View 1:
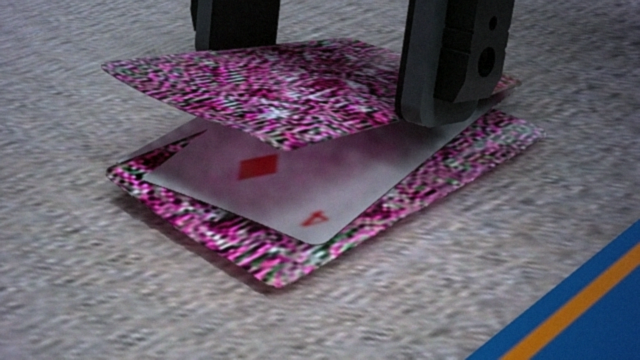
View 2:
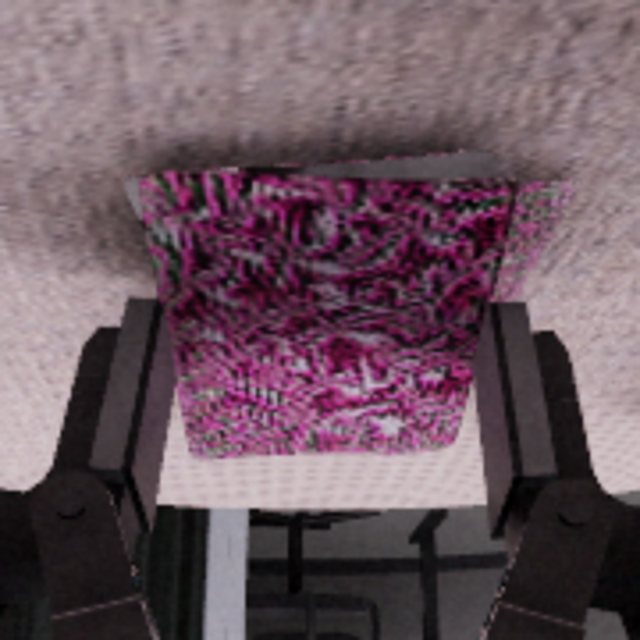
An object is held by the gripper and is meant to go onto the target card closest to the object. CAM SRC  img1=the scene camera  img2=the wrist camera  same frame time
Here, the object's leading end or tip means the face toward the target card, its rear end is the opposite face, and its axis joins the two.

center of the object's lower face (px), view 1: [324, 86]
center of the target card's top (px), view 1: [327, 121]
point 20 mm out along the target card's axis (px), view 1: [324, 42]
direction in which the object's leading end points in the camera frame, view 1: [-0.11, 0.93, 0.35]
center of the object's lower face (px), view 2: [328, 338]
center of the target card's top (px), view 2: [331, 296]
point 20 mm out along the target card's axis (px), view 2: [333, 396]
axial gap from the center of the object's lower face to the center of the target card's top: 8.8 mm
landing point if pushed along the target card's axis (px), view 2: [327, 295]
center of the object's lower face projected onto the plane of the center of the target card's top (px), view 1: [325, 120]
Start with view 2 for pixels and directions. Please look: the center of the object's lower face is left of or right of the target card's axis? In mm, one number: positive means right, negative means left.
-0.8
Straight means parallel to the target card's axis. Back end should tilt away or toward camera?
away
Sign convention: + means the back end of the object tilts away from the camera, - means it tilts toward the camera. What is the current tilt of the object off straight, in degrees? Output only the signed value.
-12
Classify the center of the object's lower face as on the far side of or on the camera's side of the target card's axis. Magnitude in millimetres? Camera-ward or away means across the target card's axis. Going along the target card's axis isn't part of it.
camera's side, 0.2 mm
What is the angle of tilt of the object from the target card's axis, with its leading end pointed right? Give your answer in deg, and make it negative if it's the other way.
-1
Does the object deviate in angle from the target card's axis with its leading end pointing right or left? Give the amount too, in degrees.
left, 1 deg
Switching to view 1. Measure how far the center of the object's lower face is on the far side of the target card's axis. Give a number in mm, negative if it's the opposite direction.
0.6
